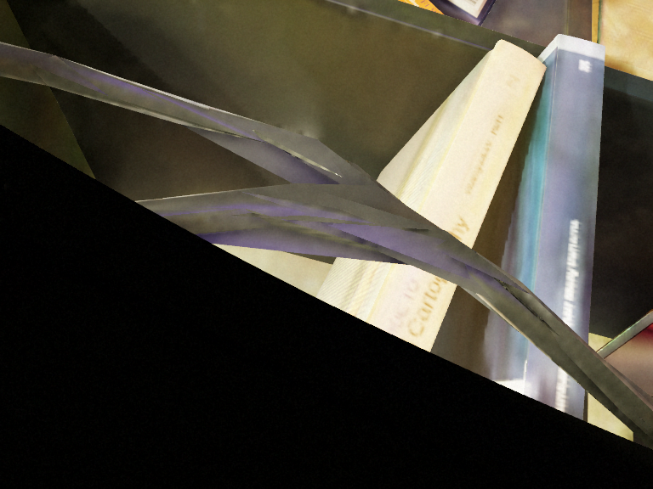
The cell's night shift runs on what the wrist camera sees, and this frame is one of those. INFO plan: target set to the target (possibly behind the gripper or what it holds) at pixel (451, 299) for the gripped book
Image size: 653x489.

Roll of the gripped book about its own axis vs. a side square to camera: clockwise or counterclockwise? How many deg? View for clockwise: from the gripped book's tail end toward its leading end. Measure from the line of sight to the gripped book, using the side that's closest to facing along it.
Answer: Counterclockwise, 17 deg

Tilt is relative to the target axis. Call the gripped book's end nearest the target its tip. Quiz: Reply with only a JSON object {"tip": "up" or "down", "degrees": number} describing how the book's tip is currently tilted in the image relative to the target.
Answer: {"tip": "down", "degrees": 15}

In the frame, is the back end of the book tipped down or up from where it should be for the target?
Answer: up

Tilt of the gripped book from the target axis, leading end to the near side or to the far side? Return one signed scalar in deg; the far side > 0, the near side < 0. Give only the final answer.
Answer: +1

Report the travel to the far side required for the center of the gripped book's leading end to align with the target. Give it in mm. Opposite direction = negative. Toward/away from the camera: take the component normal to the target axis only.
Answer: +7

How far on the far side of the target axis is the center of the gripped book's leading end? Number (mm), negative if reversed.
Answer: -7

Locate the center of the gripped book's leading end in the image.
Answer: x=387, y=310

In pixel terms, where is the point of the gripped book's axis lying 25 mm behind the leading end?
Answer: x=348, y=288

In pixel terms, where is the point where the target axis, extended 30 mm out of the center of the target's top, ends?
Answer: x=401, y=286

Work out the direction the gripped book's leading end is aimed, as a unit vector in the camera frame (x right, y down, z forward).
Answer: [0.86, 0.50, 0.09]

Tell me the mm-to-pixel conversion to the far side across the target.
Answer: 0.6

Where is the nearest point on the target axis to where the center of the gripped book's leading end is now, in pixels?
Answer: x=391, y=283

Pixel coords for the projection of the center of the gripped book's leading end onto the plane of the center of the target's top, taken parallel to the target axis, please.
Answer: x=449, y=326

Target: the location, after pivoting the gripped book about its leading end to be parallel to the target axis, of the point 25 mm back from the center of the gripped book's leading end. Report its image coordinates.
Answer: x=344, y=299
